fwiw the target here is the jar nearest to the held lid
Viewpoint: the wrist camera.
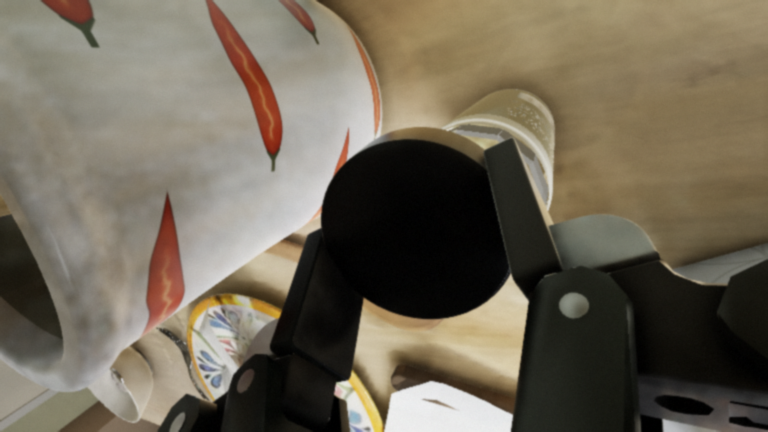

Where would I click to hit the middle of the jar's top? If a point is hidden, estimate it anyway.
[465, 203]

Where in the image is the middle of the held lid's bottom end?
[421, 217]

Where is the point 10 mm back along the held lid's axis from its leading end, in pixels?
[413, 234]

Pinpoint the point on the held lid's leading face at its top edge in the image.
[426, 126]

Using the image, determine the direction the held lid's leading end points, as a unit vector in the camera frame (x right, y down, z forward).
[0.31, -0.41, 0.86]

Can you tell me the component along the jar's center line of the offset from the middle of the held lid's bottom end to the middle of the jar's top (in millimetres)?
15 mm

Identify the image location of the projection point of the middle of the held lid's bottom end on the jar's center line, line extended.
[453, 223]

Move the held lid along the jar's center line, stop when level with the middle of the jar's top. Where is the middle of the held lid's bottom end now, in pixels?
[437, 199]

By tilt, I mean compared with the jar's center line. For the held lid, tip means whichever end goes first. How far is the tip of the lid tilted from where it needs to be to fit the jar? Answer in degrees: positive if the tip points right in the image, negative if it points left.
-7°

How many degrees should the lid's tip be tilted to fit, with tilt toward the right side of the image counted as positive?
7°
